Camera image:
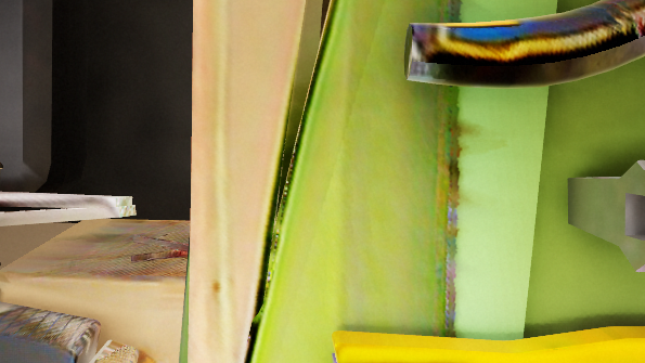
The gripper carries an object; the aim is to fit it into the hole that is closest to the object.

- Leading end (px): (127, 206)
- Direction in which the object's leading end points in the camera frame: [0.95, -0.04, -0.31]
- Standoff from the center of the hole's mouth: 100 mm
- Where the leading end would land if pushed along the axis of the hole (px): (619, 194)
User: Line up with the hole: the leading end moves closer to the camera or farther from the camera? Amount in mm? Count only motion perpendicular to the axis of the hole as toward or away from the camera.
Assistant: Closer, 6 mm
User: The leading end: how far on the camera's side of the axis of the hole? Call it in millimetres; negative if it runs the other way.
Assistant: -6
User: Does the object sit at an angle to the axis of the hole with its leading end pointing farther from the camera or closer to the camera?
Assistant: Closer
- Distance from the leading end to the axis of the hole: 7 mm
